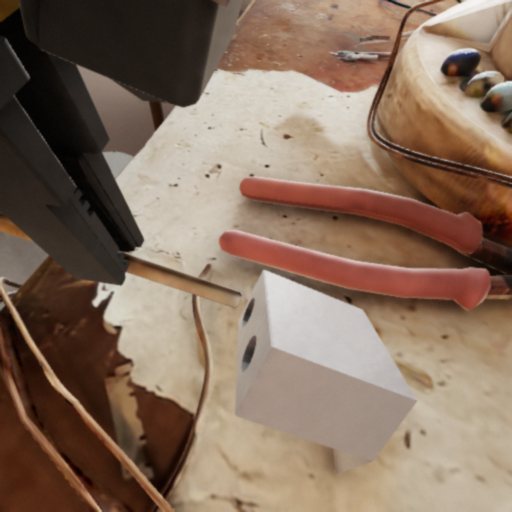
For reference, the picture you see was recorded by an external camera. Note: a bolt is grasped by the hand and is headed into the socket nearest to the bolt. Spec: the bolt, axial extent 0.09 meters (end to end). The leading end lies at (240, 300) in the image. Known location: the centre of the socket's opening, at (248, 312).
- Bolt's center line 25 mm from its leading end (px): (165, 275)
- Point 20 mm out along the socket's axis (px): (193, 291)
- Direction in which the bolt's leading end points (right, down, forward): [0.94, 0.33, 0.09]
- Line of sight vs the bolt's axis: 84.7°
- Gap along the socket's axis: 5.4 mm
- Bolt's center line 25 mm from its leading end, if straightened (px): (166, 272)
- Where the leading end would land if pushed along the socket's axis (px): (255, 306)
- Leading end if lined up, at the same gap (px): (233, 306)

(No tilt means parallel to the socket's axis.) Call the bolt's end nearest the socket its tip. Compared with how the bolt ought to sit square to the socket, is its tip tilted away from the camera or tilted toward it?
Toward it

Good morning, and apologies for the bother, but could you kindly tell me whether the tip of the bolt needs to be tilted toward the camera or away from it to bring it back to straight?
Away

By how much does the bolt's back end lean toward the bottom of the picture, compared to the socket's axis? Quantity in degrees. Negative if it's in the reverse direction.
2.7

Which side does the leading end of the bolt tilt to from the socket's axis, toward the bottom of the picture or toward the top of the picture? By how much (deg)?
2.7° up

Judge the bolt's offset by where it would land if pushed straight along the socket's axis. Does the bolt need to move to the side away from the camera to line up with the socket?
Yes
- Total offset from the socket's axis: 7.5 mm
